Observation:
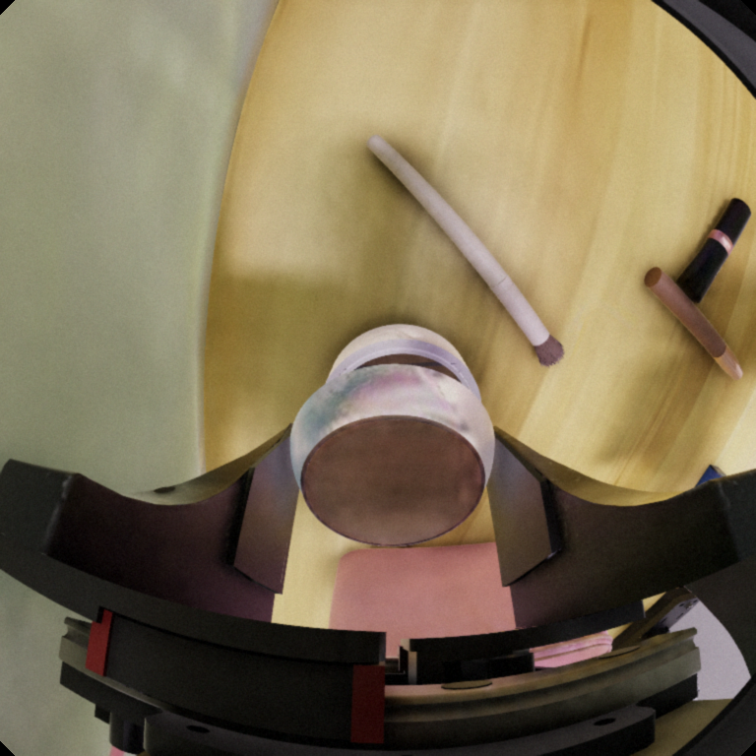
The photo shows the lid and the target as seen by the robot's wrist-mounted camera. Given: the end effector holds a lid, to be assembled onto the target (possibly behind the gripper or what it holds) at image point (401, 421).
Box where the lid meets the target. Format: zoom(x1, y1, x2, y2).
zoom(280, 250, 590, 560)
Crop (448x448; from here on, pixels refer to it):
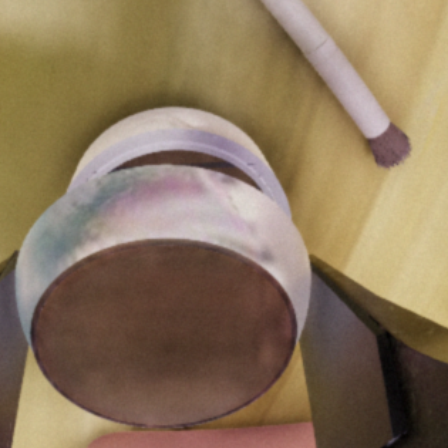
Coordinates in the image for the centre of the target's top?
[175, 247]
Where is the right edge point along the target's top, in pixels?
[284, 242]
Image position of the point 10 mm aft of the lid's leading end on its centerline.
[163, 327]
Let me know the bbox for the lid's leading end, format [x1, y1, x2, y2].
[15, 165, 310, 395]
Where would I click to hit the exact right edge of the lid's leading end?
[309, 292]
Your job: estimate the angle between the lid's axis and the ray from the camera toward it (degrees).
40
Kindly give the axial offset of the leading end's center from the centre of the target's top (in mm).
34
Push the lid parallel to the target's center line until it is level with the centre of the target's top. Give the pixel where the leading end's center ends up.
[162, 234]
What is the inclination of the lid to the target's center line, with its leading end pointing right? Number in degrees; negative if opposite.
0
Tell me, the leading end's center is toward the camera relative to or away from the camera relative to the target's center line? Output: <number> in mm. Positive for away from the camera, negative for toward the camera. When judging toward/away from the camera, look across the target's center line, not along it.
-5
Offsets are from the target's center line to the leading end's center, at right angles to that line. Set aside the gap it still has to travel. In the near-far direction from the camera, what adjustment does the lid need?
Move it farther from the camera.
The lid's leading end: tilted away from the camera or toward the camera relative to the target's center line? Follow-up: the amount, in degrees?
3° toward
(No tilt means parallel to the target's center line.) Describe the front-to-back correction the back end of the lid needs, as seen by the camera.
Leaning toward the camera
